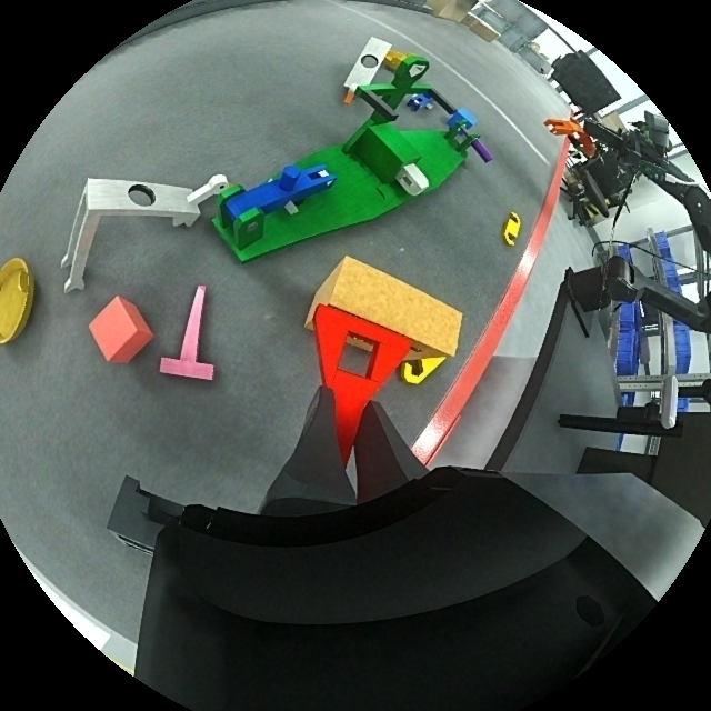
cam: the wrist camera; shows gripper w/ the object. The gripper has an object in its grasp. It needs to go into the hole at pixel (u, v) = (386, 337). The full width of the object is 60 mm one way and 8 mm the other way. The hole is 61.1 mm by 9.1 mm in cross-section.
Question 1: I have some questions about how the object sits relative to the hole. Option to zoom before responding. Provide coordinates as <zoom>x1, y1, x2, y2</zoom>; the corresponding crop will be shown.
<zoom>200, 240, 450, 490</zoom>
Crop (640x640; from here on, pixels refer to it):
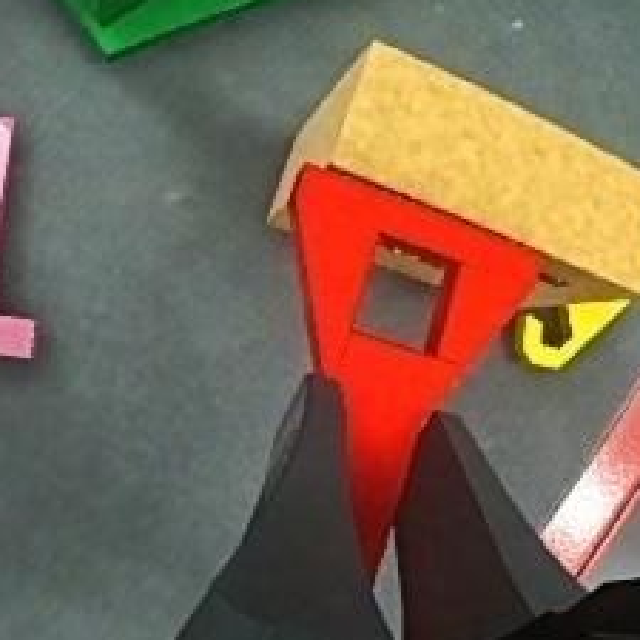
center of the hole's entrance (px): (476, 250)
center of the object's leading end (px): (425, 212)
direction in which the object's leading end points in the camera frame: [0.27, -0.95, 0.16]
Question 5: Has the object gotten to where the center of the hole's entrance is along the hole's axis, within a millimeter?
no
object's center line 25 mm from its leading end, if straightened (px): (394, 318)
